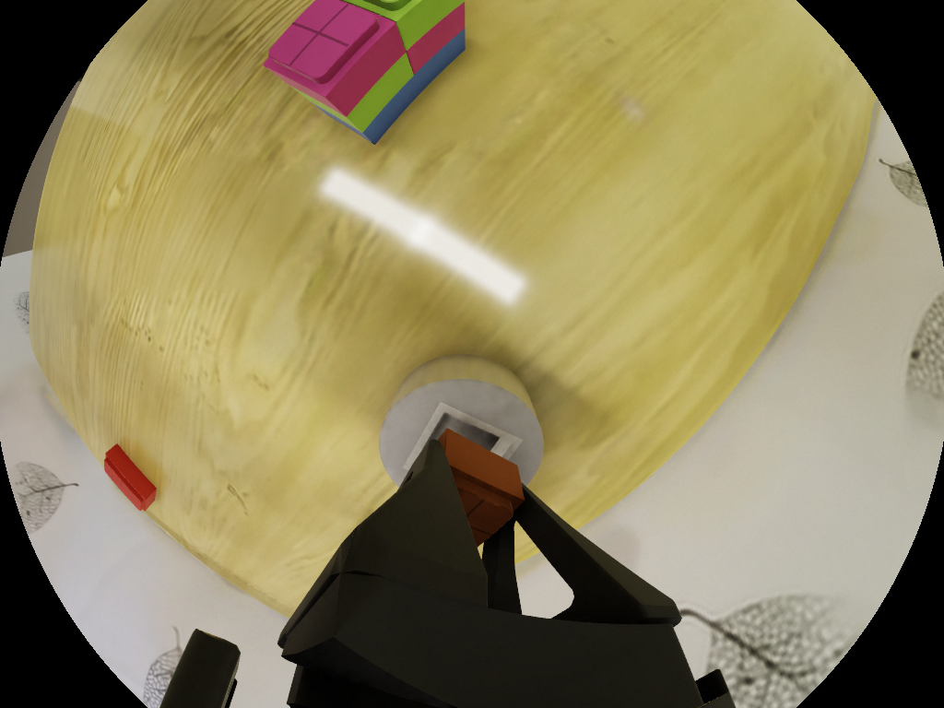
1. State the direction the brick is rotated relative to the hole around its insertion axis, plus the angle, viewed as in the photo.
clockwise, 6°
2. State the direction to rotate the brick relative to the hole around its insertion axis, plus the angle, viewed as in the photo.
counterclockwise, 6°
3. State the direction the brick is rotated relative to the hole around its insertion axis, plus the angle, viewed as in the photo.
clockwise, 6°
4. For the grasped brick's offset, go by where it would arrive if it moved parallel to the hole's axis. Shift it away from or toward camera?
Away
